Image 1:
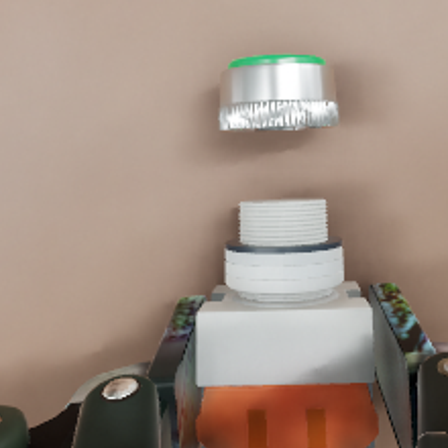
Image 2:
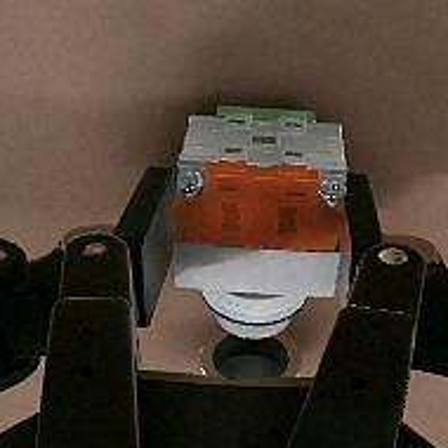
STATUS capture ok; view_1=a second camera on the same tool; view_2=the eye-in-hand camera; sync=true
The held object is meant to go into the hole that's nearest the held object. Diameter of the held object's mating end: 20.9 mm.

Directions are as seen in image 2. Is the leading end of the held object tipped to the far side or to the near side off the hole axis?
far side
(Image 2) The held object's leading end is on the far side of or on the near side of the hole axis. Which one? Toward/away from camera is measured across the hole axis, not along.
far side
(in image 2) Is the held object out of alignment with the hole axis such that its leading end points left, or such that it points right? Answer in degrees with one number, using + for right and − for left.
-1
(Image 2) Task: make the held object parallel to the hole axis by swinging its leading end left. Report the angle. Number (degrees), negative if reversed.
-1
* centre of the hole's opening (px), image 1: [279, 129]
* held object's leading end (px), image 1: [282, 200]
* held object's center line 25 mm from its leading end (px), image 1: [285, 311]
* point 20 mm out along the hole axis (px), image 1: [282, 213]
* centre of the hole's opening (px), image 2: [250, 357]
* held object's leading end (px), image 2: [253, 310]
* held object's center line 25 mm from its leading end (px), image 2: [257, 242]
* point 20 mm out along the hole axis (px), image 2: [253, 307]
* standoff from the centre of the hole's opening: 17.2 mm
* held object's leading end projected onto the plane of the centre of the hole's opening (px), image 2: [251, 352]
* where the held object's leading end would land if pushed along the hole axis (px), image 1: [279, 129]
